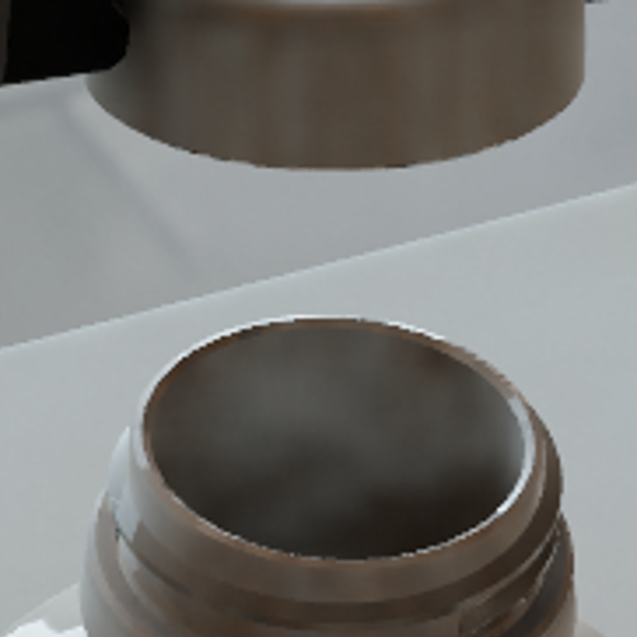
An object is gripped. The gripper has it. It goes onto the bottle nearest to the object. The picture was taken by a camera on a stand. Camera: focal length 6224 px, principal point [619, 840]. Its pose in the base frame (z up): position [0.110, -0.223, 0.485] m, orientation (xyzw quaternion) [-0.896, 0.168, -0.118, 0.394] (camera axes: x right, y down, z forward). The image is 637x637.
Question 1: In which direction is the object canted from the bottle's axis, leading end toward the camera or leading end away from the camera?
Toward

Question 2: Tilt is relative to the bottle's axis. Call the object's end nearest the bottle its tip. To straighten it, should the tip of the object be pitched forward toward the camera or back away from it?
The tip should be pitched back away from the camera.

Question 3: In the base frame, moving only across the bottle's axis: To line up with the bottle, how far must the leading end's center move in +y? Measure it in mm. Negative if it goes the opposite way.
-6.5

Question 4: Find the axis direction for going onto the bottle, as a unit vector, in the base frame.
[0.00, 0.00, -1.00]

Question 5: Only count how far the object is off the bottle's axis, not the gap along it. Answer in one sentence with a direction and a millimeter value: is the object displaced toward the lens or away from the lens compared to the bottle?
It is displaced 6.2 mm away from the lens.

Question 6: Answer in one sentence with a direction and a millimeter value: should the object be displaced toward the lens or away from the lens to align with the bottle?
It should be displaced 6.2 mm toward the lens.

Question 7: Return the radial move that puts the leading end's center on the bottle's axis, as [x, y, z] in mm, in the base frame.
[-0.6, -6.5, 0.0]
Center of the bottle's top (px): [338, 436]
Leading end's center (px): [334, 72]
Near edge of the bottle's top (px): [330, 569]
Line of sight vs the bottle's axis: 52°
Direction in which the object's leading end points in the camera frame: [-0.02, 0.87, 0.50]
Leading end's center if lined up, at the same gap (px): [357, 120]
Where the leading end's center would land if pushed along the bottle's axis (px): [316, 387]
